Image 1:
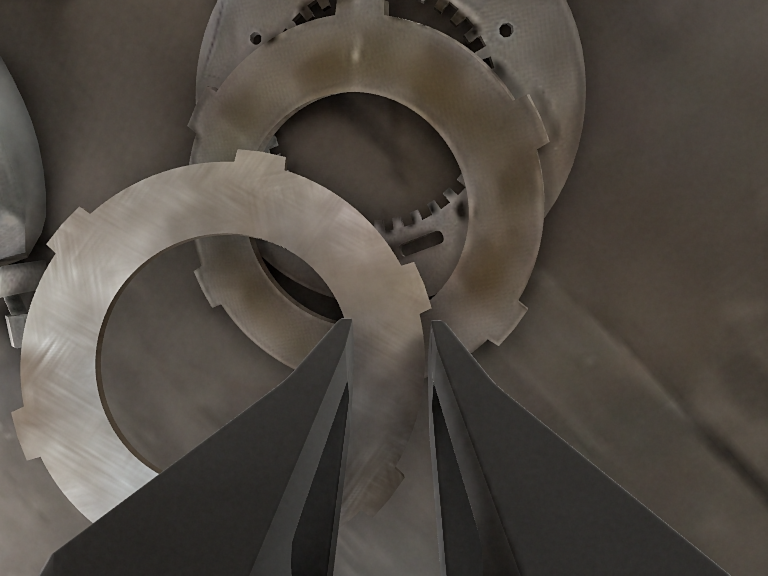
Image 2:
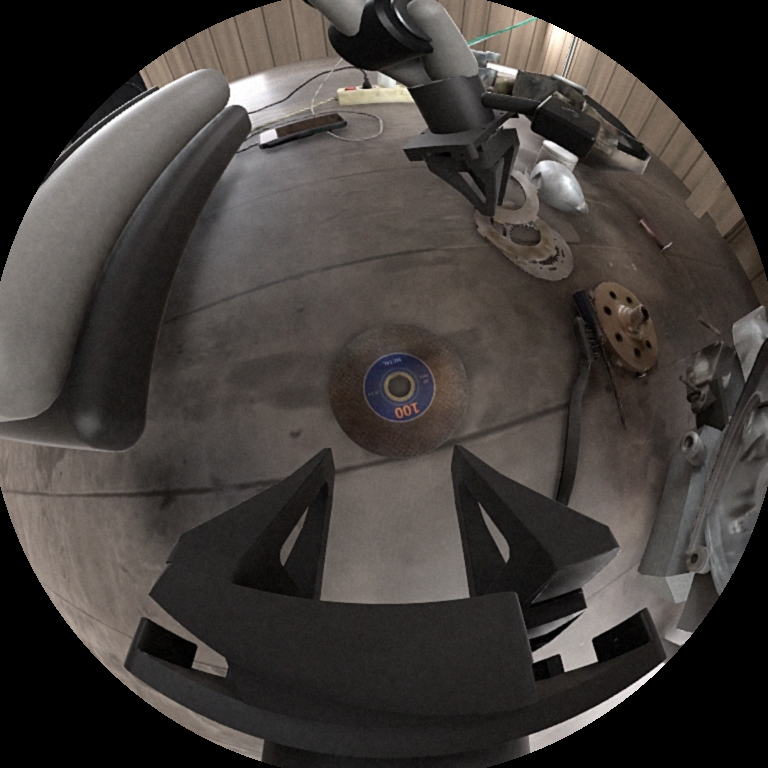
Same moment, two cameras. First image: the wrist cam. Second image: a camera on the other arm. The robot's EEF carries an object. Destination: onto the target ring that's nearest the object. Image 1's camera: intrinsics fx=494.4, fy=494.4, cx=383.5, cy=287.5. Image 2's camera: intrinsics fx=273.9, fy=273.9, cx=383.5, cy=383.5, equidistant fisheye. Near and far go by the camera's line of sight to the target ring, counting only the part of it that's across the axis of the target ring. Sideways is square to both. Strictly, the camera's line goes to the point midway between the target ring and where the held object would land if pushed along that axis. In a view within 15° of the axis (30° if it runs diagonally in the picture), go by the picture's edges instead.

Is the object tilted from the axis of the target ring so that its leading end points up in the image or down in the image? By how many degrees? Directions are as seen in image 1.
down, 8°
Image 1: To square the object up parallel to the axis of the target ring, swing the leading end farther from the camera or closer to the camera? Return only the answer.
closer
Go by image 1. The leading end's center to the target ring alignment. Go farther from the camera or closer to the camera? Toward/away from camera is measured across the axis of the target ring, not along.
closer
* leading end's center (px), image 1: (226, 358)
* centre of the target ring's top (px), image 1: (349, 214)
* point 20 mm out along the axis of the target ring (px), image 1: (322, 217)
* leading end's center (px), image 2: (501, 189)
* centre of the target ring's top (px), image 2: (516, 226)
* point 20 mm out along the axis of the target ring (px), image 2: (522, 213)
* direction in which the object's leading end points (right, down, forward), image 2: [-0.05, -0.05, 1.00]
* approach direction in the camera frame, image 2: [0.02, 0.28, 0.96]
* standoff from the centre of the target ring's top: 22 mm
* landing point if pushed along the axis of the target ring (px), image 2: (496, 203)
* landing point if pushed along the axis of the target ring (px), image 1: (267, 334)
